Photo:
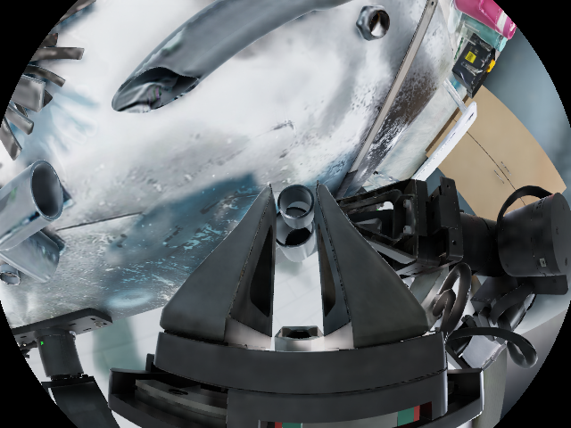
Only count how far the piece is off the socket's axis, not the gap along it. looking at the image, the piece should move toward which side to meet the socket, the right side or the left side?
the left side

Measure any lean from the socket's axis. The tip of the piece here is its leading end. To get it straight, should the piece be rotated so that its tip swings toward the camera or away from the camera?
Toward the camera

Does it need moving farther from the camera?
No.
